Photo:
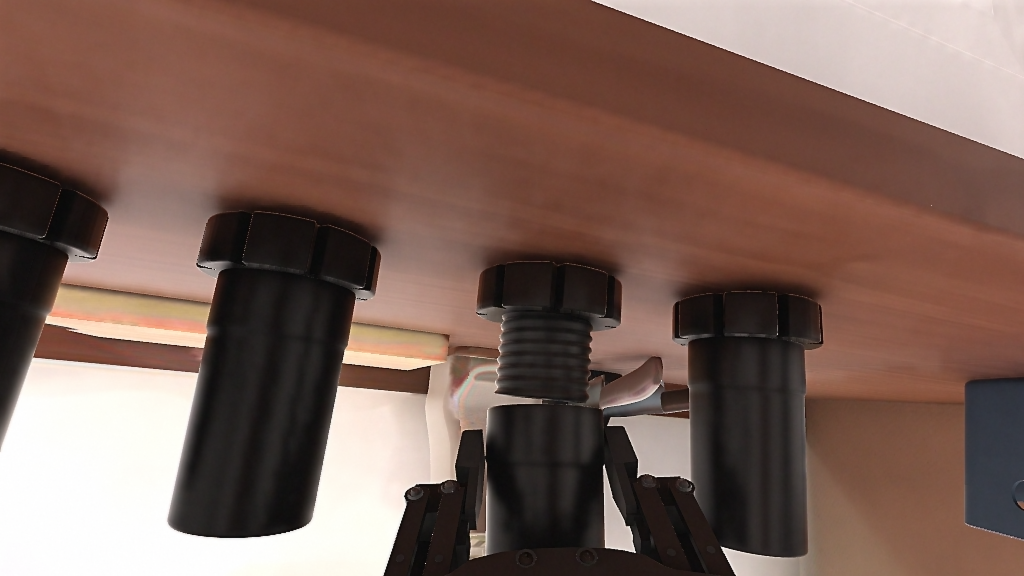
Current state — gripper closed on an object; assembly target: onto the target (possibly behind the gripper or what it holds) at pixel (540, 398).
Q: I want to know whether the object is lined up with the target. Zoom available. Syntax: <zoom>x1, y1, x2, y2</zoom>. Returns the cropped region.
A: <zoom>390, 336, 630, 576</zoom>
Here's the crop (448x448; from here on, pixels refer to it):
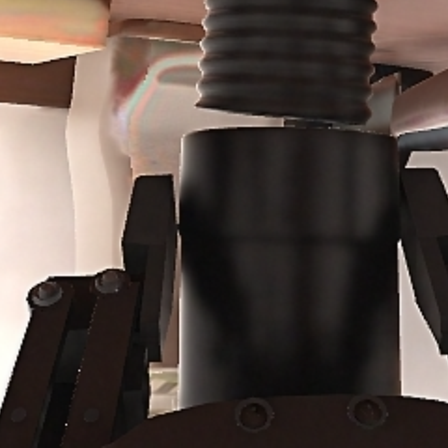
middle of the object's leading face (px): (288, 137)
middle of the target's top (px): (280, 117)
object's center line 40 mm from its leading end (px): (289, 357)
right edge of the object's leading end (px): (396, 139)
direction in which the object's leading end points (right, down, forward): [0.02, -0.94, 0.33]
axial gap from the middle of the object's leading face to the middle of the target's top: 4 mm
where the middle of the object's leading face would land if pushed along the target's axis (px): (290, 118)
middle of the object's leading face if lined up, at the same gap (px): (278, 136)
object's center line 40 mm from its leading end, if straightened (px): (272, 351)
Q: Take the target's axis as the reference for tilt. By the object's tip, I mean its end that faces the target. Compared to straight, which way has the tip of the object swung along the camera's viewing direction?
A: Away from the camera
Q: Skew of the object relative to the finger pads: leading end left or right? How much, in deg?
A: right, 2°
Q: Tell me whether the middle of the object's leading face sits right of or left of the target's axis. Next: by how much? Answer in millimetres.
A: right, 2 mm
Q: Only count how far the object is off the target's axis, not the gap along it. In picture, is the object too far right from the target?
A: Yes
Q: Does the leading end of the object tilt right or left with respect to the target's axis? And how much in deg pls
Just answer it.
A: left, 4°
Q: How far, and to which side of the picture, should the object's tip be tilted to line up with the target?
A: 4° to the right
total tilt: 7°
